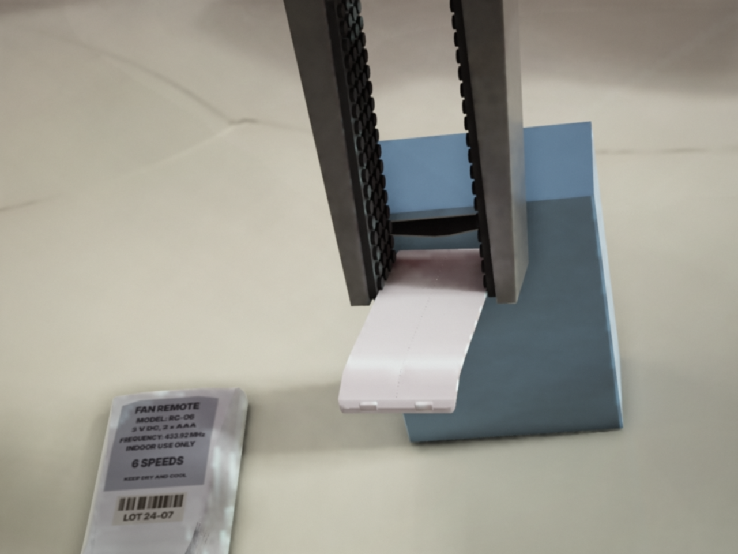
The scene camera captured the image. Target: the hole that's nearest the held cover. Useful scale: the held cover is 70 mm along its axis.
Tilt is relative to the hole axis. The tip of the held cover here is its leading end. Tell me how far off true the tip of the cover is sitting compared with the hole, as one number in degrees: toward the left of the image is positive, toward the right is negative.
-9°
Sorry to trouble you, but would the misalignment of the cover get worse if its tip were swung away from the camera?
Yes
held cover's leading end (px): (450, 252)
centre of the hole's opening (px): (440, 226)
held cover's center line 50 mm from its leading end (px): (412, 354)
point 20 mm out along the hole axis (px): (437, 286)
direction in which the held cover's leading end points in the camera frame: [0.20, -0.46, 0.87]
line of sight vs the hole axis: 45 degrees
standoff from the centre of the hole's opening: 9 mm
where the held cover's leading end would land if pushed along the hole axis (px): (451, 226)
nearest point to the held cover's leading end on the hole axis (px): (439, 253)
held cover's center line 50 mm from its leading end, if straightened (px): (445, 413)
